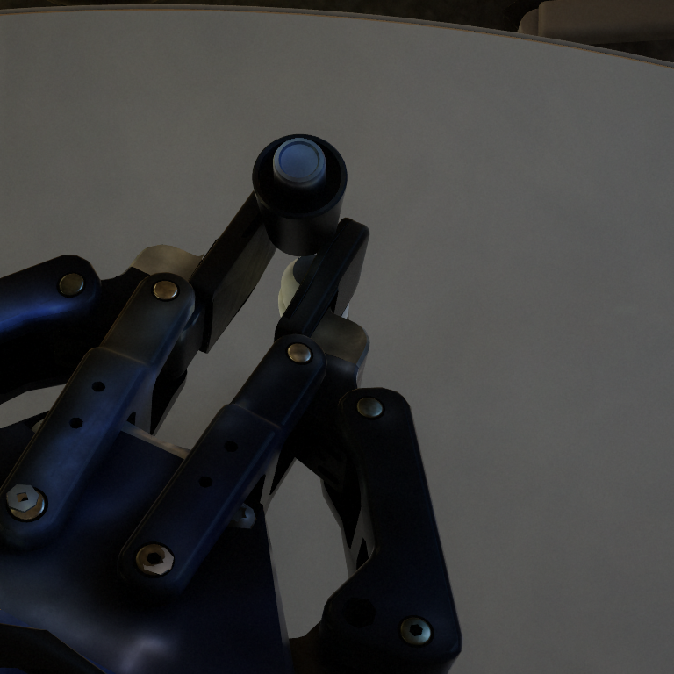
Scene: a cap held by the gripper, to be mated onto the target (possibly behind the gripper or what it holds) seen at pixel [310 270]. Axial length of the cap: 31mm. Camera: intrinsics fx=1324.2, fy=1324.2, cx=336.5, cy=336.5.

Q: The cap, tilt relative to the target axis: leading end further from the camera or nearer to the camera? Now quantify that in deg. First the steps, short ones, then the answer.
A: Leading end at (301, 225)
30 mm back along its center line: (299, 160)
If it were straight, that would be at (295, 172)
The difference has a component of 11.2 px further from the camera
At about 4.79 px/mm, that's 11.2 / 4.79 = 2.3 mm
Its upper end leans asin(2.3 / 30) = 4° that way, so its leading end points nearer to the camera
Answer: 4° nearer

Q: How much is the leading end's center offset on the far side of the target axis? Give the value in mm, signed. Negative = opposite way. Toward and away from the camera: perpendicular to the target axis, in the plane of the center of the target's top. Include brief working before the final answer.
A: Leading end at (301, 225), target at (310, 270)
Gap along the axis ≈ 15.1 mm
Pushed straight on, it lands at (303, 247)
Its miss has a component of 23.6 px further from the camera
Scale that way ≈ 4.2 px/mm
Offset = 23.6 / 4.2 = 5.6 mm
Answer: 5.6

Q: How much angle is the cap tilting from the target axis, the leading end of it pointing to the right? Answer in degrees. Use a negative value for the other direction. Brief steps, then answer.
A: Leading end at (301, 225)
30 mm back along its center line: (299, 160)
If it were straight, that would be at (295, 172)
The difference has a component of 4.5 px to the right
At about 5.15 px/mm, that's 4.5 / 5.15 = 0.9 mm
Its upper end leans asin(0.9 / 30) = 2° that way, so its leading end points to the left
Answer: -2

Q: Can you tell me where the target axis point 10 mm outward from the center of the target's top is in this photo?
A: (309, 256)

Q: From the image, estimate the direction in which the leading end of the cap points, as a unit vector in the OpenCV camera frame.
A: [-0.01, 0.34, 0.94]

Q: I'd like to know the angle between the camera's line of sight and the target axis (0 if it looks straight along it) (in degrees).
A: 18

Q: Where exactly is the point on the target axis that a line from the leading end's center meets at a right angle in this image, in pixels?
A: (308, 249)

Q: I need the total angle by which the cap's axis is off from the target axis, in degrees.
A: 5
